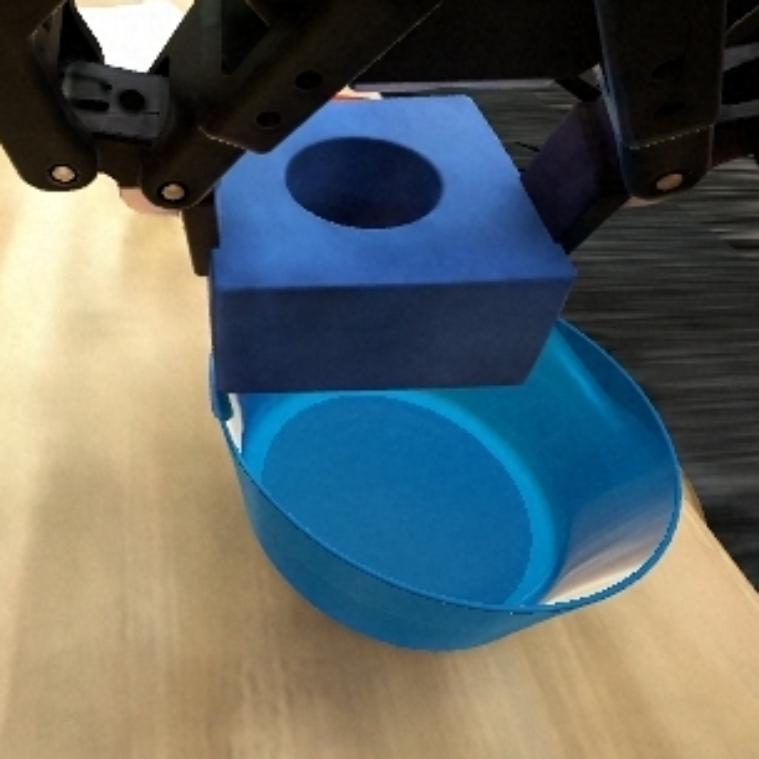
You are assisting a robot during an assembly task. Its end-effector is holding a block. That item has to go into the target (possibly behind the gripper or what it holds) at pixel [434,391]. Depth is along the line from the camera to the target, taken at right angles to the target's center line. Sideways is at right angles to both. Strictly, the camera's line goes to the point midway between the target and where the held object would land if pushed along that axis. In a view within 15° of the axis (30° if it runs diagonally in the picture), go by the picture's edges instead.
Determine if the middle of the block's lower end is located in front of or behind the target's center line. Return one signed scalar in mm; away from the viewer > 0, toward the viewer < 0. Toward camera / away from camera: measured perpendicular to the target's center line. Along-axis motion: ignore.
13.7

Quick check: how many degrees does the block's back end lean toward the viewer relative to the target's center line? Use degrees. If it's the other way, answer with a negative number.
7

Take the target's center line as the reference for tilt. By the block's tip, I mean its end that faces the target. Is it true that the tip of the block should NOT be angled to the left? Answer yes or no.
no

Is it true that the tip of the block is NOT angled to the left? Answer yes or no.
yes

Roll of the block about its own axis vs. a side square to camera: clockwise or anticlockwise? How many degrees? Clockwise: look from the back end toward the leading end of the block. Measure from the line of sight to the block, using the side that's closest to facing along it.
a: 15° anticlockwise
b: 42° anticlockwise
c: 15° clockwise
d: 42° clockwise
a
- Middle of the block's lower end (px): [343, 285]
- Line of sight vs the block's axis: 47°
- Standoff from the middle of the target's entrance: 15.7 mm
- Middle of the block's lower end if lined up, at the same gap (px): [451, 349]
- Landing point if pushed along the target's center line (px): [333, 326]
